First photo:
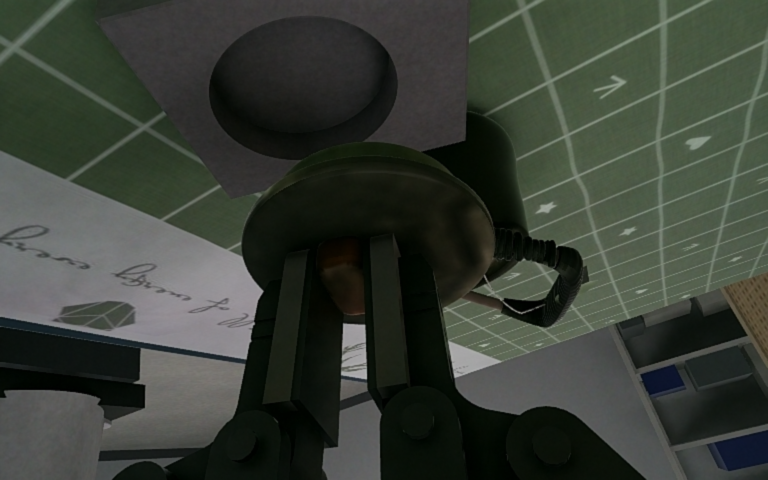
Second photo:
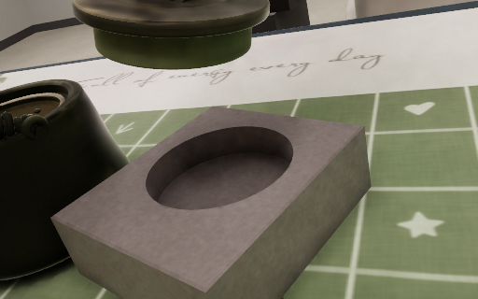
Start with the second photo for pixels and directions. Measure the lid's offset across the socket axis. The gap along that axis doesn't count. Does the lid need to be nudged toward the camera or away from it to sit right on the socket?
Away from it
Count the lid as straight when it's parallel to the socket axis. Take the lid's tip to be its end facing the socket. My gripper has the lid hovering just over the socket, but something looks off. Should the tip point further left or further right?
Further right.
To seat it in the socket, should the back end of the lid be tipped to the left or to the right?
left
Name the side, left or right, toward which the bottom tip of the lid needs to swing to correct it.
right
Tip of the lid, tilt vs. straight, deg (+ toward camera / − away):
-4°
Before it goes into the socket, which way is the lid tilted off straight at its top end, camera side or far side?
Camera side
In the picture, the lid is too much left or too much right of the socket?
Too much left
